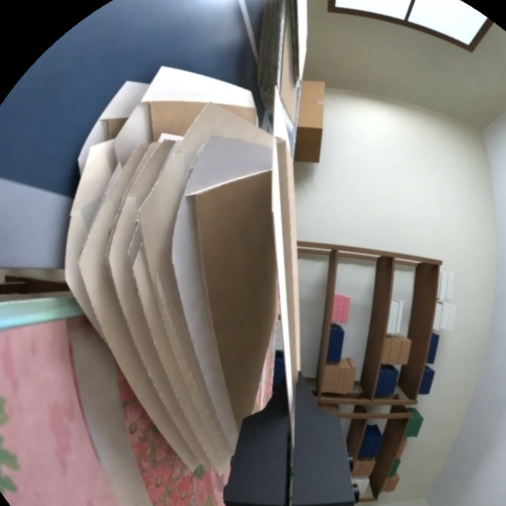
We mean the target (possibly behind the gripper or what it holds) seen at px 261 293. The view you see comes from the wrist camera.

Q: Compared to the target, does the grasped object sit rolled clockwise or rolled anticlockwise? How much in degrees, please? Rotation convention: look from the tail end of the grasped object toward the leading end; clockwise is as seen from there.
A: clockwise, 2.3°
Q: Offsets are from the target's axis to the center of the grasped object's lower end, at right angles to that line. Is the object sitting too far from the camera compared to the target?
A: No
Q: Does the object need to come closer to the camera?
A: No.
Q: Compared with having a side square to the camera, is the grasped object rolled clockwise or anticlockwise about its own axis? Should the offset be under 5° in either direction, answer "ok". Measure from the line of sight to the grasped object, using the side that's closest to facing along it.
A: anticlockwise
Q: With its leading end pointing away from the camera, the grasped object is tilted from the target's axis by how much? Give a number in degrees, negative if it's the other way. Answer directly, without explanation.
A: -0.6
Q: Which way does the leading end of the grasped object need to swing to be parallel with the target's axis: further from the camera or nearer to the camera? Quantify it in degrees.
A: further, 0.6°
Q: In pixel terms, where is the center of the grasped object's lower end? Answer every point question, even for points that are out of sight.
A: (293, 293)
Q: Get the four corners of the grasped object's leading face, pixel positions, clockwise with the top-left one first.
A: (255, 26), (289, 145), (297, 323), (296, 498)
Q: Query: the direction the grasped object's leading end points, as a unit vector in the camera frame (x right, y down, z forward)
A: [-1.00, 0.03, 0.06]
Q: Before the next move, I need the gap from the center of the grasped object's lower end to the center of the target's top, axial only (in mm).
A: 25 mm
